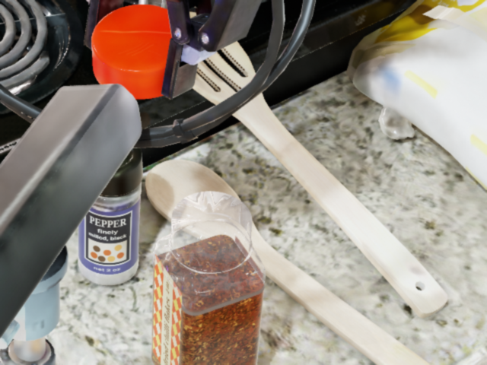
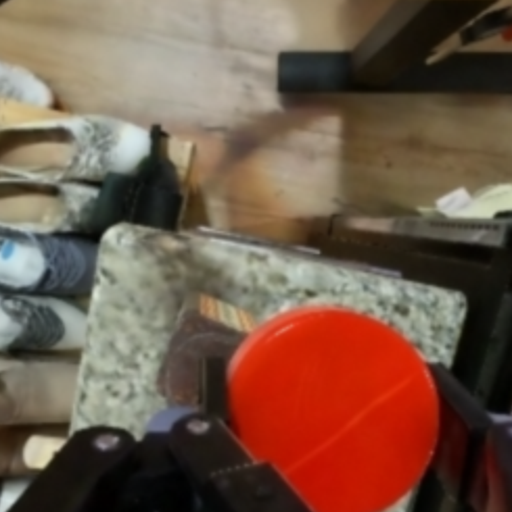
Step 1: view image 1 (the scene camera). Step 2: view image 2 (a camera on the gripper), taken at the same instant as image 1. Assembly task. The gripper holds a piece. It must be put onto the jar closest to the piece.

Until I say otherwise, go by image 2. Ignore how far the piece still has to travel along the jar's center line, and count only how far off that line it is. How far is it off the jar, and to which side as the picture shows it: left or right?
30 mm to the right

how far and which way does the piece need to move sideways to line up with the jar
30 mm left

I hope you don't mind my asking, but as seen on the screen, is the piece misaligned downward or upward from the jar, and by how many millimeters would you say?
Upward, 36 mm

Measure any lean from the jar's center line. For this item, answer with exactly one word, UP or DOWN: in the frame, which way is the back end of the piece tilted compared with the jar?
UP
